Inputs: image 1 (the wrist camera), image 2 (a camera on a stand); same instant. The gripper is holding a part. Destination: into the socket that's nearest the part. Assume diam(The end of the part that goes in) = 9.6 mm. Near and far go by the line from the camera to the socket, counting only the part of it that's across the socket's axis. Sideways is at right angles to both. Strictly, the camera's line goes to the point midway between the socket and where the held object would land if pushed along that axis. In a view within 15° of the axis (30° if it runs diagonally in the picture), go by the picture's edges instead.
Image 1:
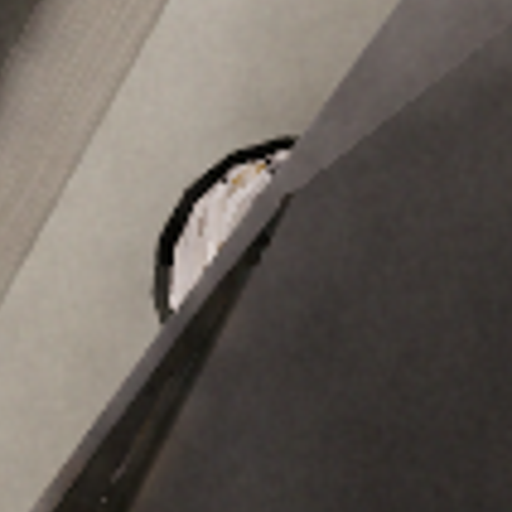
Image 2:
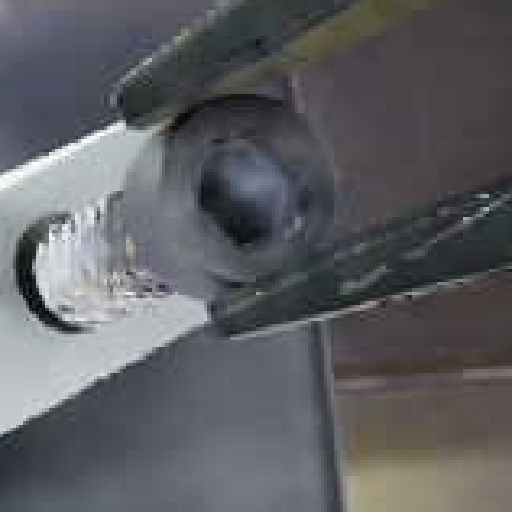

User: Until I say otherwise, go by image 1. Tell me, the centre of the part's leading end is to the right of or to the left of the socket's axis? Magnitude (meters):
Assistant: left, 0.0004 m
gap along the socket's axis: 0.0024 m
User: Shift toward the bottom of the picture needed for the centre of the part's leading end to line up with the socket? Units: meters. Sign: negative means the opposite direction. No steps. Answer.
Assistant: 0.0003
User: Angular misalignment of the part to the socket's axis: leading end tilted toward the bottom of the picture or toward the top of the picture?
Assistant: down
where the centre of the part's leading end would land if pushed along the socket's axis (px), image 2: [71, 278]
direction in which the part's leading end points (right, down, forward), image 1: [-0.40, 0.10, 0.91]
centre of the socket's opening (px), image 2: [68, 272]
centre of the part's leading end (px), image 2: [85, 272]
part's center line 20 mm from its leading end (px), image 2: [155, 237]
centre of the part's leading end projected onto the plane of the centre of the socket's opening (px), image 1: [283, 269]
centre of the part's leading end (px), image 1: [292, 281]
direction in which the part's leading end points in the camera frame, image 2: [-0.25, 0.12, 0.96]
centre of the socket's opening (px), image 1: [295, 276]
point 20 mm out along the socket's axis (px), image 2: [188, 222]
